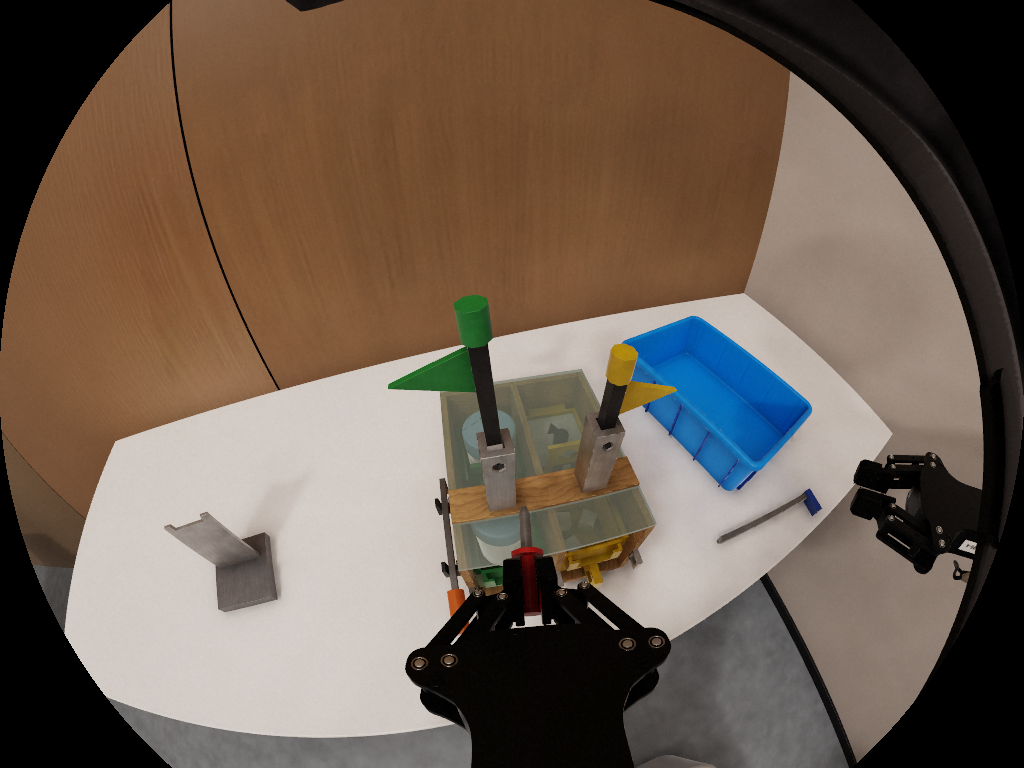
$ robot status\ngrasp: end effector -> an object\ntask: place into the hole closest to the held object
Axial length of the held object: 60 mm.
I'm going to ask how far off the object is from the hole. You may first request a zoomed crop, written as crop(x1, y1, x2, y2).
crop(450, 440, 580, 570)
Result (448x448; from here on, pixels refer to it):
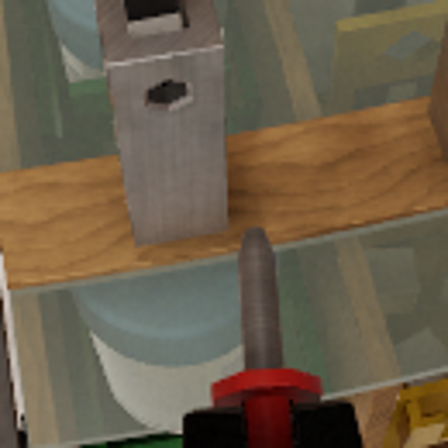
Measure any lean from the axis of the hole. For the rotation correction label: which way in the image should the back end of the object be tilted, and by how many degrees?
Right, 8.6°
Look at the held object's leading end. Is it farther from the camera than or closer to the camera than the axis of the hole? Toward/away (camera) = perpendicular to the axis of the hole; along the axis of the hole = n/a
closer
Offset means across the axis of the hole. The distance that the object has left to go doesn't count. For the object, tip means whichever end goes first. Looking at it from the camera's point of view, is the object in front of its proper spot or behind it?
front
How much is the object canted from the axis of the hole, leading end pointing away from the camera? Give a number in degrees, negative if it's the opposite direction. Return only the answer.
+1.6
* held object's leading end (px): [254, 230]
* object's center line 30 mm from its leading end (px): [266, 405]
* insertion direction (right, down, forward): [-0.20, -0.67, 0.72]
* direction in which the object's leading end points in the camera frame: [-0.04, -0.67, 0.74]
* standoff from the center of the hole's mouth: 30.1 mm
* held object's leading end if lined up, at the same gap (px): [201, 247]
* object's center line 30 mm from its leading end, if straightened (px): [297, 402]
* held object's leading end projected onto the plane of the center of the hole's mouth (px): [216, 79]
